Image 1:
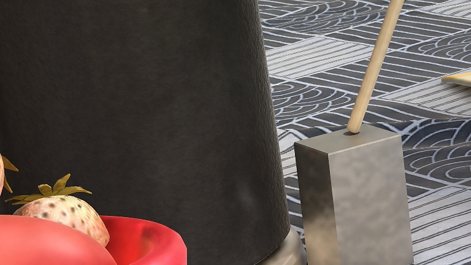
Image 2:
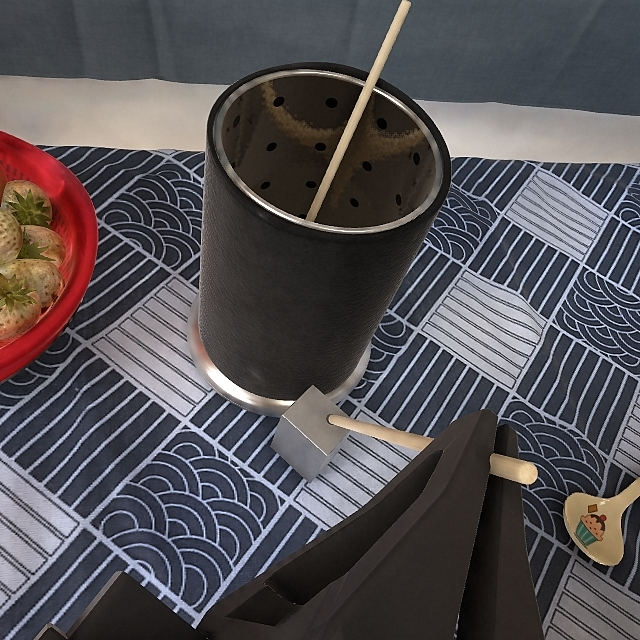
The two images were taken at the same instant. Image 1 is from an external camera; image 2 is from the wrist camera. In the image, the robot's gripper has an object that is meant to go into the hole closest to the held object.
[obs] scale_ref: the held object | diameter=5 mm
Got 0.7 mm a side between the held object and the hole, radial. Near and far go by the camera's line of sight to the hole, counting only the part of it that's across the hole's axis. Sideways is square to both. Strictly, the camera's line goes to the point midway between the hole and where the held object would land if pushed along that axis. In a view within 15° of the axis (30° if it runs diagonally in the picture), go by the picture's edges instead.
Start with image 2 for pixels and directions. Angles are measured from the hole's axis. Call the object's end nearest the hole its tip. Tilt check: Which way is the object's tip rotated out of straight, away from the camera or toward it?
The tip is rotated 22° away from the camera.

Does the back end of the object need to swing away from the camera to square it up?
Yes

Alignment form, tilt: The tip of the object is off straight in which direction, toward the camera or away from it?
The tip is off straight by 22° away from the camera.

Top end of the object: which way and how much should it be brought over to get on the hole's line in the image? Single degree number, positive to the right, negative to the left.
-11°
